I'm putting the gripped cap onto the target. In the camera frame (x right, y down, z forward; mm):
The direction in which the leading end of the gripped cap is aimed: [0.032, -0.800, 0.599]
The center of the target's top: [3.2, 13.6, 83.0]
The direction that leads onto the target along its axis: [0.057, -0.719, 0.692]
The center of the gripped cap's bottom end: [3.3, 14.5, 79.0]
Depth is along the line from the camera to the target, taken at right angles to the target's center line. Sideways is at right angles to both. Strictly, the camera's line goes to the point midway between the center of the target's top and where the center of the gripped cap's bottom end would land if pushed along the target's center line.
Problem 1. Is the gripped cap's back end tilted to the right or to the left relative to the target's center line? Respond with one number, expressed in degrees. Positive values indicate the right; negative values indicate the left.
1
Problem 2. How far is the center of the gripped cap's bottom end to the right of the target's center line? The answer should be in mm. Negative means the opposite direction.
0
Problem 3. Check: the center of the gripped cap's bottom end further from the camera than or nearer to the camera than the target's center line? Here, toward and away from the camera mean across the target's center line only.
nearer
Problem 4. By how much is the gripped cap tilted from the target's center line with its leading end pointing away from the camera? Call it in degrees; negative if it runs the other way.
-7
